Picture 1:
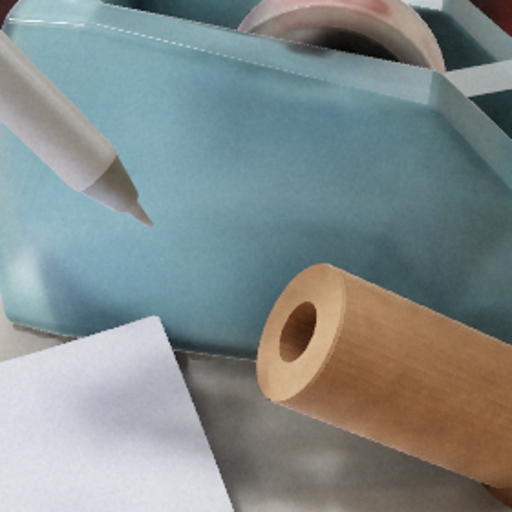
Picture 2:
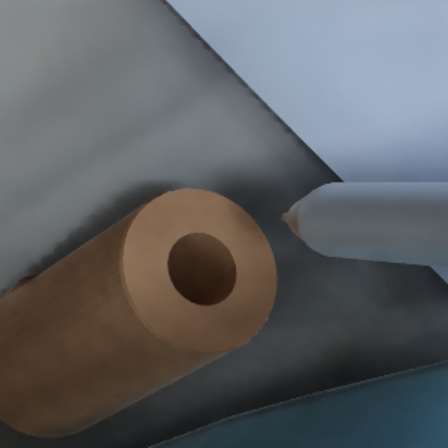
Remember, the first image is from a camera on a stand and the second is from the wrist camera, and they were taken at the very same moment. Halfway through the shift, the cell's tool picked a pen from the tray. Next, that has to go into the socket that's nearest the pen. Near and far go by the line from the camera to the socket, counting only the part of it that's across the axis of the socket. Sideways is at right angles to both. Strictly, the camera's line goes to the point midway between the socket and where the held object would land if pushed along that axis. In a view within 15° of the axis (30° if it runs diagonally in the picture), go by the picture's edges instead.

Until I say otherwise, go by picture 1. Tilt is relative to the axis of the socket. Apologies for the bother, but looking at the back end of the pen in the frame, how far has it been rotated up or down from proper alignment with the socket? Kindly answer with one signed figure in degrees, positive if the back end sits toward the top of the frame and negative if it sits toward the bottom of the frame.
+21°
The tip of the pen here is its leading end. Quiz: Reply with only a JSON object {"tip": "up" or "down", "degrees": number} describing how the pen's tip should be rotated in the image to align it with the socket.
{"tip": "up", "degrees": 21}
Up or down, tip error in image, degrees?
Down 21°
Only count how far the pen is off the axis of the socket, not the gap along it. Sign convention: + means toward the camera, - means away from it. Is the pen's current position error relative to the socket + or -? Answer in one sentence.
The error is +.
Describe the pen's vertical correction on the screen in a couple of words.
Move it down
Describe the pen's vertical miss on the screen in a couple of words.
Too far up
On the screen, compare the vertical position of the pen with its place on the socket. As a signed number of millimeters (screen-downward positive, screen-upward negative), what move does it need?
+6.1 mm
